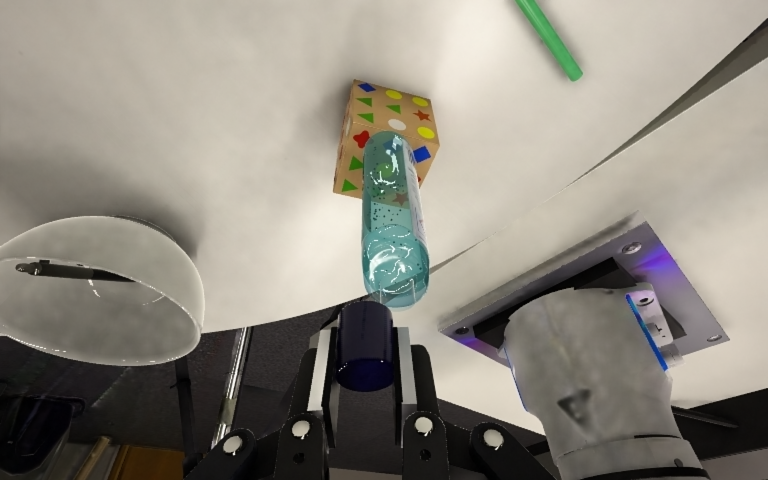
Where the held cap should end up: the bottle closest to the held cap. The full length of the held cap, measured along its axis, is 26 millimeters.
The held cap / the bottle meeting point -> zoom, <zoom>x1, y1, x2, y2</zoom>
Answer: <zoom>270, 240, 470, 440</zoom>
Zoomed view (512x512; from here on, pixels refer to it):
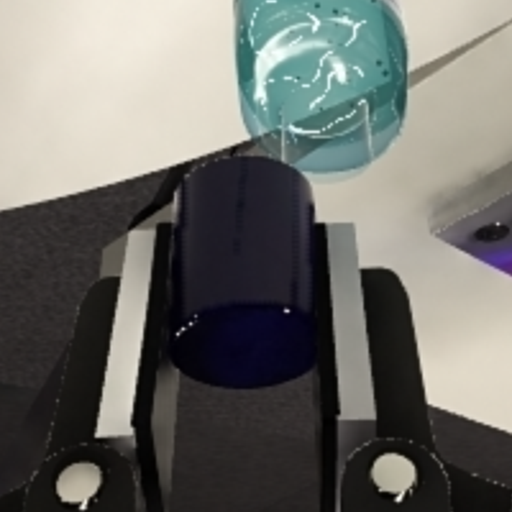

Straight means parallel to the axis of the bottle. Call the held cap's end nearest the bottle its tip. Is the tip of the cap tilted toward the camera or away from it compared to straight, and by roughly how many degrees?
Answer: Away from the camera, 6.4°

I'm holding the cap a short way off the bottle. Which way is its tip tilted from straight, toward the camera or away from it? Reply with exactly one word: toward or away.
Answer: away

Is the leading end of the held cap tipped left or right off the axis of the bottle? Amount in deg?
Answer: 1.3° left

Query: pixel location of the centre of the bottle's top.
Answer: (321, 111)

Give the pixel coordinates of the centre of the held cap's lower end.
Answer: (244, 199)

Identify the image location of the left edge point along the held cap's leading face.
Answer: (174, 203)

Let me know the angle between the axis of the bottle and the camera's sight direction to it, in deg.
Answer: 53.9

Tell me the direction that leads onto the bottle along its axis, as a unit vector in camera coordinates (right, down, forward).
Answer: [-0.04, -0.73, 0.68]

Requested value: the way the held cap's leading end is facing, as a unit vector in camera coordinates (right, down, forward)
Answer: [-0.06, -0.65, 0.76]

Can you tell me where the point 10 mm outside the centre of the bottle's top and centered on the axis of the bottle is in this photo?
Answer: (325, 159)

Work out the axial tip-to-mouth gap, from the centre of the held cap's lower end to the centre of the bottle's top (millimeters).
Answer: 17

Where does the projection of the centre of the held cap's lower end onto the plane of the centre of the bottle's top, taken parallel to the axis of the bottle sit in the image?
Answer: (243, 112)

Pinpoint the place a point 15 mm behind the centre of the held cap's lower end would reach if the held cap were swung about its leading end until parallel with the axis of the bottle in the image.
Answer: (244, 286)
